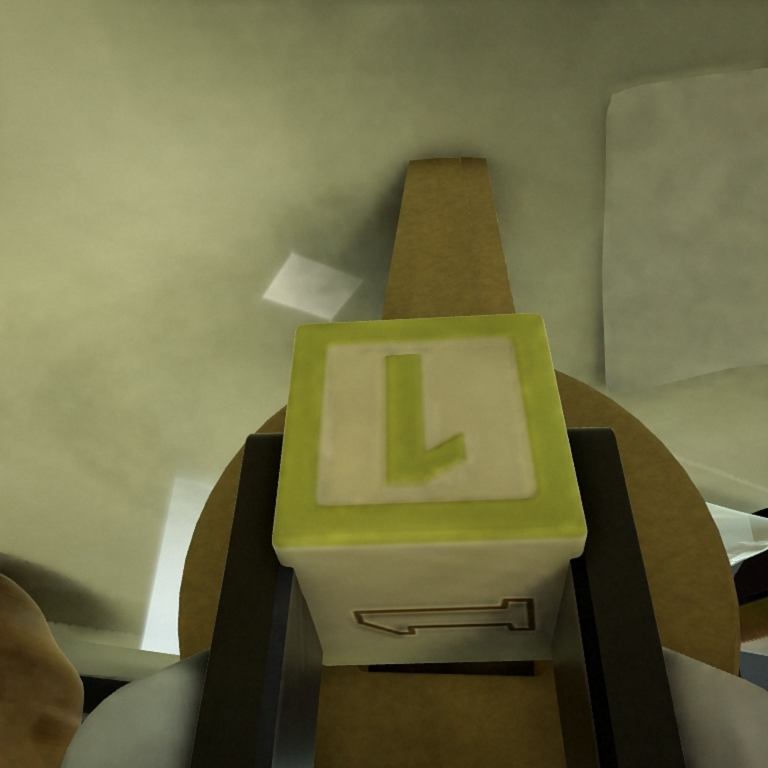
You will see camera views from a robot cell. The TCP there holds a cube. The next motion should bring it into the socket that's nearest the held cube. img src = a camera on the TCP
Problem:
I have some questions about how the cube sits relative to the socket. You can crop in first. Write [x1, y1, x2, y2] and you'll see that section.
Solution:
[150, 298, 620, 768]
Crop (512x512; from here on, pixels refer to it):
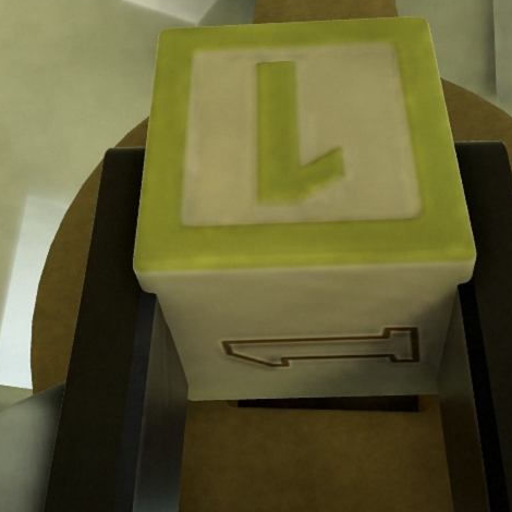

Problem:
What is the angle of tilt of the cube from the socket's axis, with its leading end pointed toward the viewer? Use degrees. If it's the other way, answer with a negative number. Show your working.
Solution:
Leading end at [309, 279]
30 mm back along its center line: [302, 122]
If it were straight, that would be at [303, 174]
The difference has a component of 54.4 px away from the viewer
At about 9.43 px/mm, that's 54.4 / 9.43 = 5.8 mm
Its rear end leans asin(5.8 / 30) = 11° that way, so its leading end points toward the viewer
Answer: 11

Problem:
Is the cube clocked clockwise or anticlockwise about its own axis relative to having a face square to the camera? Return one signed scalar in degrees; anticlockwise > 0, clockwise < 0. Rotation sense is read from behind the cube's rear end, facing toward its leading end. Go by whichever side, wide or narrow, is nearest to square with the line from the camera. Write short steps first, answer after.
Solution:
Across its leading end, its midline runs from [191, 283] to [428, 275]
Square to the camera, that would run from [191, 282] to [428, 276]
So it's rolled about 1° anticlockwise
Answer: 1

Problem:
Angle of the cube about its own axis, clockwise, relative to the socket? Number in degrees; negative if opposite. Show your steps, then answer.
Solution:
Across its leading end, its midline runs from [191, 283] to [428, 275]
Matched to the socket, that would run from [191, 278] to [429, 280]
So it's rolled about 3° anticlockwise
Answer: -3

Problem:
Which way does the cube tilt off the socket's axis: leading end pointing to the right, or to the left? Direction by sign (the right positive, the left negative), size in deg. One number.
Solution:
0

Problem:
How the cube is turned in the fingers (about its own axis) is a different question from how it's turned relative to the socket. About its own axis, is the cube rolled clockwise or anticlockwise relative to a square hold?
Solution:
anticlockwise

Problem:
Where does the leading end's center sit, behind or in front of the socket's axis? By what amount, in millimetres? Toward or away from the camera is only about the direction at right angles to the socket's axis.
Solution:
7.2 mm in front

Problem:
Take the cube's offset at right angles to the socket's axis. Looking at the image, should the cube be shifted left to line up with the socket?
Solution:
No

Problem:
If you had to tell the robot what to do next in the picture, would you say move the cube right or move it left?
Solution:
I'd say move it right.
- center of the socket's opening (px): [327, 305]
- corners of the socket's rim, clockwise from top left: [236, 212], [418, 213], [431, 412], [225, 407]
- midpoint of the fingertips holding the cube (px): [306, 192]
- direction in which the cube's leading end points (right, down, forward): [0.07, 0.67, 0.74]
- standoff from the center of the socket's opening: 34.9 mm
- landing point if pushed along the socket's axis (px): [312, 350]
